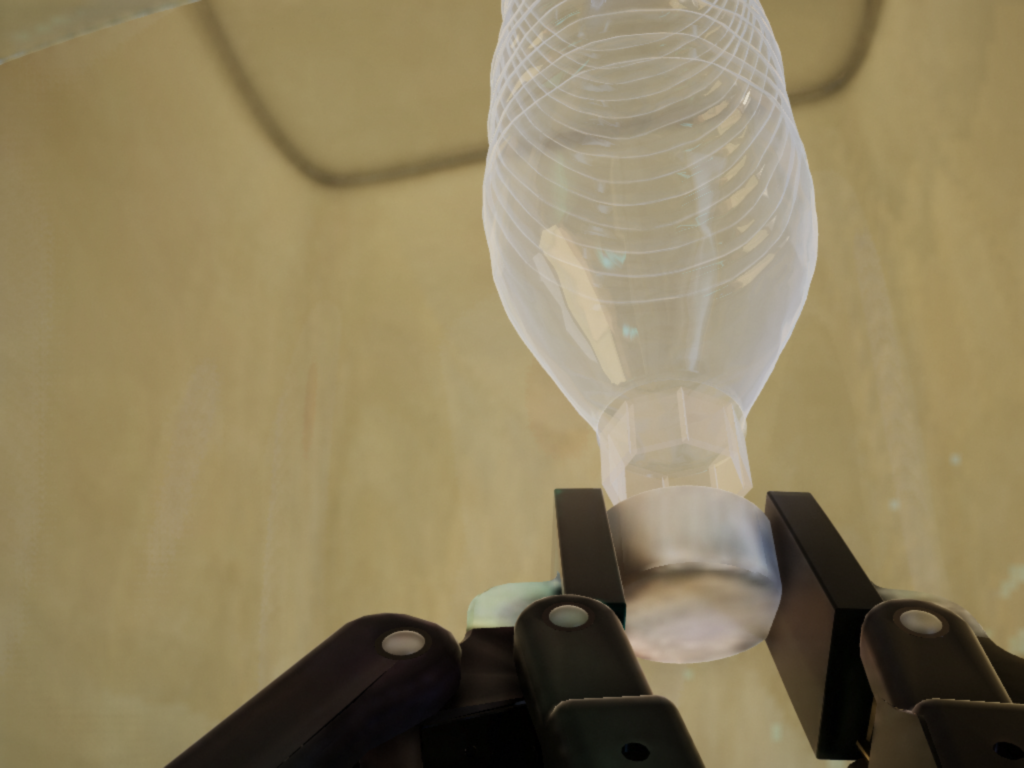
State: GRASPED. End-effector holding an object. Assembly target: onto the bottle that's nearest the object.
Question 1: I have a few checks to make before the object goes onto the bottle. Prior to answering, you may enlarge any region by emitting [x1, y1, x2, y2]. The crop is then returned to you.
[590, 390, 870, 670]
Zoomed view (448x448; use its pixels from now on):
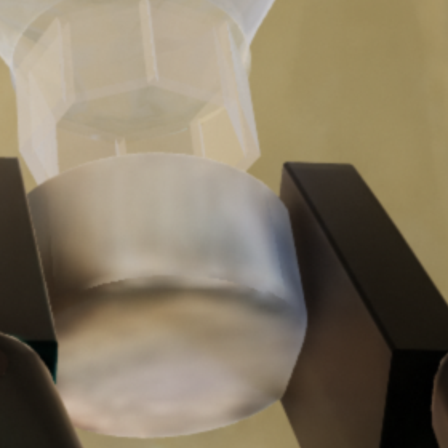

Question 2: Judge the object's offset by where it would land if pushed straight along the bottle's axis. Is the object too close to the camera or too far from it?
Too far

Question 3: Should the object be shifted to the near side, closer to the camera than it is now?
Yes

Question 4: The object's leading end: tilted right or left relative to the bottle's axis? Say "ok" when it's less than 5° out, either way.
ok

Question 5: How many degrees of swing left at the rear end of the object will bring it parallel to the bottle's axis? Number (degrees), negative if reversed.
1

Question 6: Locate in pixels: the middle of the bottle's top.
[139, 153]

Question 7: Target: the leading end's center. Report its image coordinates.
[143, 237]

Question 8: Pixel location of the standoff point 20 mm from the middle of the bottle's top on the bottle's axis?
[157, 332]

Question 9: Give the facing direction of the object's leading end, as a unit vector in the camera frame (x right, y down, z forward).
[0.01, -0.73, 0.69]

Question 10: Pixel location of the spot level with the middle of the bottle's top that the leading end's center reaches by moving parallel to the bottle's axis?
[137, 181]

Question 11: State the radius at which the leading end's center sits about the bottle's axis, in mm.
4 mm
